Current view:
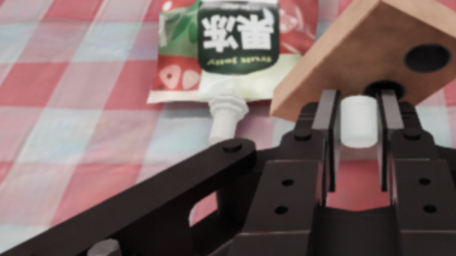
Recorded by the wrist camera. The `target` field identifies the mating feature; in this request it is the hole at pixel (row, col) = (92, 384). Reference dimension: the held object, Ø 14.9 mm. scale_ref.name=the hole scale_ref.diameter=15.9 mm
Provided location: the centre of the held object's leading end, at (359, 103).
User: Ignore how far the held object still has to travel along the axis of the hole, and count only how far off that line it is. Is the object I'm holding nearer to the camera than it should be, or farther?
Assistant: It's nearer than it should be.
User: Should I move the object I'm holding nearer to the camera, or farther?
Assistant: I should move it farther.
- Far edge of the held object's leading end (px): (360, 110)
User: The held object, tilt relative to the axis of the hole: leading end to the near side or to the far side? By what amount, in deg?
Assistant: Near side, 8°
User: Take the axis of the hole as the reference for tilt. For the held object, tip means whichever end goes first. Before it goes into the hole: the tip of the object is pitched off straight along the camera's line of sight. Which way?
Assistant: Toward the lens
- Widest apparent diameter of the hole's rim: 39 px
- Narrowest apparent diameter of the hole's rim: 22 px
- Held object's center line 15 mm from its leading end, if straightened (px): (359, 138)
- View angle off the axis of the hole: 57°
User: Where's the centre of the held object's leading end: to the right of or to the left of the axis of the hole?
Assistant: Left
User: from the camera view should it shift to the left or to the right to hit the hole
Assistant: to the right
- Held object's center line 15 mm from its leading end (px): (359, 140)
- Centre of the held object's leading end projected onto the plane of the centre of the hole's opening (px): (359, 89)
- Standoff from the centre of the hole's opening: 6 mm
